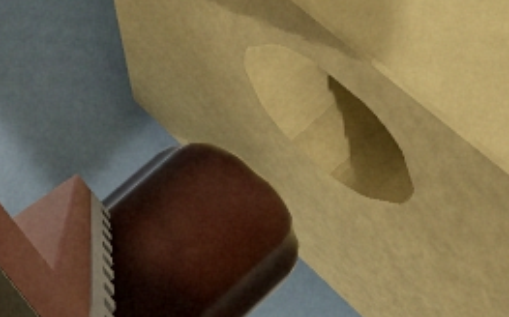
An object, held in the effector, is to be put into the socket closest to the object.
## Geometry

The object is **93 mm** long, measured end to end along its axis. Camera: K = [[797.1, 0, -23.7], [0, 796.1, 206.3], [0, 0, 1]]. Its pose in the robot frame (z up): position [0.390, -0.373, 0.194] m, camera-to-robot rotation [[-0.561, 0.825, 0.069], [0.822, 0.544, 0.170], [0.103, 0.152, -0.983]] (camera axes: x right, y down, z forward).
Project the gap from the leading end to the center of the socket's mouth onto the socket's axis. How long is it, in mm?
14.8 mm
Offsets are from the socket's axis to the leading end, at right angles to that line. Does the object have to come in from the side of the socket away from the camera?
Yes
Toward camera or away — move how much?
2.2 mm toward the camera.
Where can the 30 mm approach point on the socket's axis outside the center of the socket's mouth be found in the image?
(170, 259)
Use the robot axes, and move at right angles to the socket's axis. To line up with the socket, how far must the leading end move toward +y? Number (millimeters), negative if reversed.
-0.7
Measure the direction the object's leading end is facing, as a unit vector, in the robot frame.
[-0.93, 0.31, -0.19]
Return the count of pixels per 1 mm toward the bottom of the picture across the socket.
6.9
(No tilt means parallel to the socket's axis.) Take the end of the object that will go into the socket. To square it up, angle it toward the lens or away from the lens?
Toward the lens
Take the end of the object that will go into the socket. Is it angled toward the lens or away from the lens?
Away from the lens
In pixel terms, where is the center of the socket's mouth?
(323, 124)
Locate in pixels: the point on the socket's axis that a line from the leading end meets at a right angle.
(247, 191)
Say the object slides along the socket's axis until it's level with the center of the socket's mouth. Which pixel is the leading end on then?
(319, 127)
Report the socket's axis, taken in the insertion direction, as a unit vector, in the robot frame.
[-0.97, 0.25, 0.00]
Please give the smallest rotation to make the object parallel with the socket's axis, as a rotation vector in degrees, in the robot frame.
[3, 10, 4]
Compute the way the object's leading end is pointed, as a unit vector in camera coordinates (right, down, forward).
[0.76, -0.63, 0.17]
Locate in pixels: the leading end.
(244, 193)
